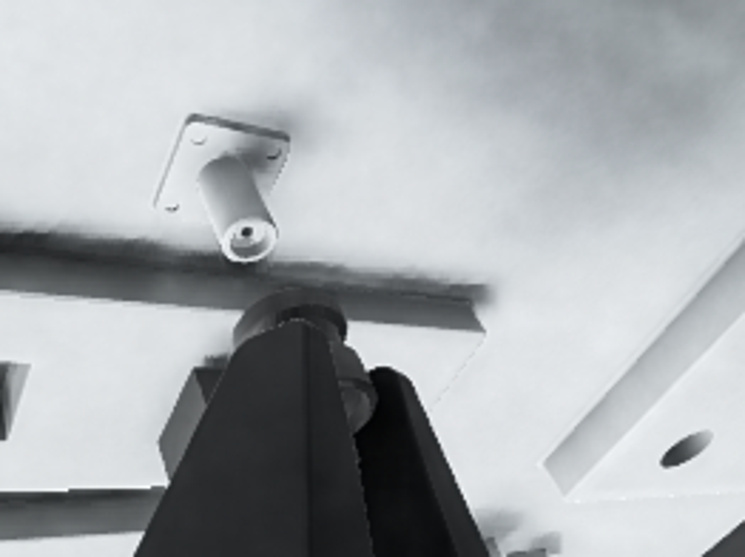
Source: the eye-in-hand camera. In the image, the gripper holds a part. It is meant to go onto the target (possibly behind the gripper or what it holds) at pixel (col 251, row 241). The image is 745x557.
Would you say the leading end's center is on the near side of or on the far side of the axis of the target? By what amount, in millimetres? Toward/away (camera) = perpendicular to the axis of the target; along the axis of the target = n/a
Near side, 1.7 mm

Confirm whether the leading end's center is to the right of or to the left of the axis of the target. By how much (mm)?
Left, 0.3 mm
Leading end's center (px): (286, 326)
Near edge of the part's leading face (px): (270, 291)
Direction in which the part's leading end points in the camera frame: [-0.33, -0.72, 0.61]
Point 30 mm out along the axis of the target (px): (322, 399)
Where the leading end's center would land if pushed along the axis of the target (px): (245, 234)
